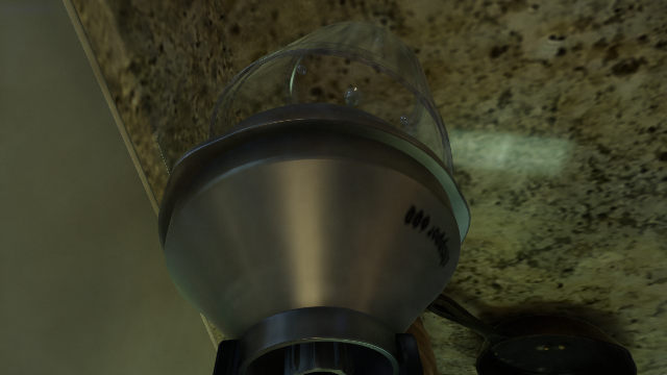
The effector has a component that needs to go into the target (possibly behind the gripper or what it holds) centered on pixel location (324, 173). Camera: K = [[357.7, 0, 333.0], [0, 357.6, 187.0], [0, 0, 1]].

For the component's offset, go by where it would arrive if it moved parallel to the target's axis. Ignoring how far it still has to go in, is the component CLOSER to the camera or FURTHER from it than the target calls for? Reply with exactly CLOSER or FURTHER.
FURTHER

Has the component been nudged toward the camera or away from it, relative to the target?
Away from it
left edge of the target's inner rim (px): [212, 132]
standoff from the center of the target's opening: 19.9 mm
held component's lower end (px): [314, 208]

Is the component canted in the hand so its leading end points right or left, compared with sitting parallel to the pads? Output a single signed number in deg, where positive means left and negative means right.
0
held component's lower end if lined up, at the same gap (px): [316, 196]

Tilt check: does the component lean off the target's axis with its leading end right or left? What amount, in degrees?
left, 15°

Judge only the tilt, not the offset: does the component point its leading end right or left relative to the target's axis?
left
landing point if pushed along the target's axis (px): [323, 184]
